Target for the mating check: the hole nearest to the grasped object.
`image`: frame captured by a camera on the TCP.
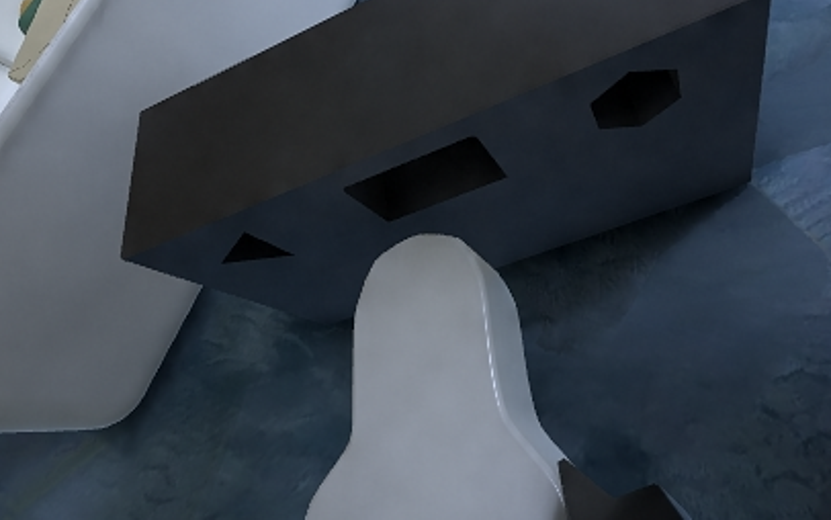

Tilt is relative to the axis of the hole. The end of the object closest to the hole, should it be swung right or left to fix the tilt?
It should be swung left.
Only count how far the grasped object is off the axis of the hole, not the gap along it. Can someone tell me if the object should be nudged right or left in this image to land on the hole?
It should be nudged right.
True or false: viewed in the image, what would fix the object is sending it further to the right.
True
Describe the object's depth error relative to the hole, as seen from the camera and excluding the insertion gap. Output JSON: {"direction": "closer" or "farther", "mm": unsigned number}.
{"direction": "farther", "mm": 7.9}
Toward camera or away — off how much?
7.9 mm away from the camera.
